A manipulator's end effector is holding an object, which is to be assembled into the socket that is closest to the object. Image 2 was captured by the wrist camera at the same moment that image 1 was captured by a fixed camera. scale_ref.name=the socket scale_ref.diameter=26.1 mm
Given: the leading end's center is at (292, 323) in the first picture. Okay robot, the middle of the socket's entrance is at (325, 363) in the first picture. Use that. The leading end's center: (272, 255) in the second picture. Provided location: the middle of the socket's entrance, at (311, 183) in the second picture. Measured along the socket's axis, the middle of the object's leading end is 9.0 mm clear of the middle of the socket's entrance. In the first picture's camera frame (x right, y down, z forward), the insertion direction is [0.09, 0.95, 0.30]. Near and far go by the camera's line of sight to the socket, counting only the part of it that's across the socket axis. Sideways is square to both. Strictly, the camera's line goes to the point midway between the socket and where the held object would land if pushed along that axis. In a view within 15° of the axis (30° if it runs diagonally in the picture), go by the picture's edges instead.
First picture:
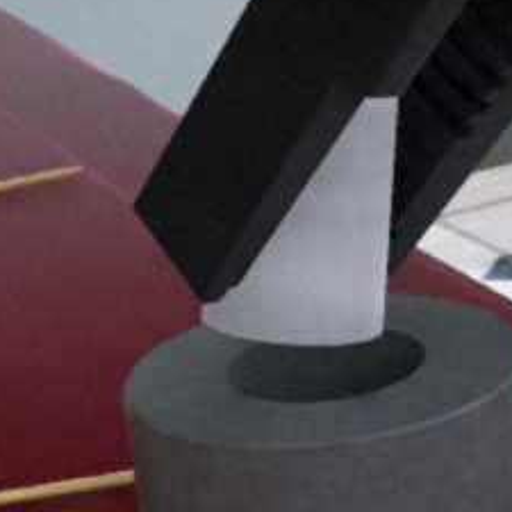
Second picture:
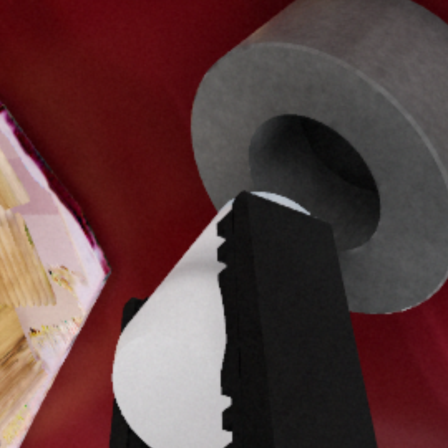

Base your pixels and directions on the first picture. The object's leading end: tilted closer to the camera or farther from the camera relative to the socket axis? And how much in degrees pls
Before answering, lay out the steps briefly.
Leading end at (292, 323)
10 mm back along its center line: (298, 243)
If it were straight, that would be at (283, 246)
The difference has a component of 3.0 px farther from the camera
At about 2.56 px/mm, that's 3.0 / 2.56 = 1.2 mm
Its rear end leans asin(1.2 / 10) = 7° that way, so its leading end points closer to the camera
Final answer: Closer, 7 degrees
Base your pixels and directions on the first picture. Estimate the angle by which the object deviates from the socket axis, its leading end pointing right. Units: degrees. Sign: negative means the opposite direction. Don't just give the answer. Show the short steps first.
Leading end at (292, 323)
10 mm back along its center line: (298, 243)
If it were straight, that would be at (283, 246)
The difference has a component of 15.1 px right
At about 8.21 px/mm, that's 15.1 / 8.21 = 1.8 mm
Its rear end leans asin(1.8 / 10) = 10° that way, so its leading end points left
Final answer: -10
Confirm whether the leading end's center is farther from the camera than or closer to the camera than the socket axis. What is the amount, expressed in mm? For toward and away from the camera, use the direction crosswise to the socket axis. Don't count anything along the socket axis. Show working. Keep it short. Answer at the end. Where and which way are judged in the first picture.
The first picture: leading end at (292, 323), socket at (325, 363)
The second picture: leading end at (272, 255), socket at (311, 183)
Let g be the gap along the axis, d the offset away from the first picture's camera, and s the offset to the right in the first picture
s ≈ -3.6 mm
In the first picture it looks 5.3 mm out along the axis: 0.93 g + 0.36 d = 5.3
In the second picture it looks 12.6 mm out along the axis: 0.75 g - 0.5 d - 0.43 s = 12.6
Solving: g = 9.0 mm, d = -8.6 mm
Final answer: Closer, 8.6 mm
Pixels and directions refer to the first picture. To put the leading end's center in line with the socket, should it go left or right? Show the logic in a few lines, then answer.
Leading end at (292, 323), socket at (325, 363)
Gap along the axis ≈ 9.0 mm
Pushed straight in, it lands at (299, 391)
Its miss has a component of 28.6 px left
Scale that way ≈ 7.98 px/mm
Offset = 28.6 / 7.98 = 3.6 mm
Final answer: Right
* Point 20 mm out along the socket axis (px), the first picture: (309, 213)
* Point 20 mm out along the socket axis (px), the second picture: (242, 261)
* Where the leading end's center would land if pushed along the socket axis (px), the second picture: (300, 221)
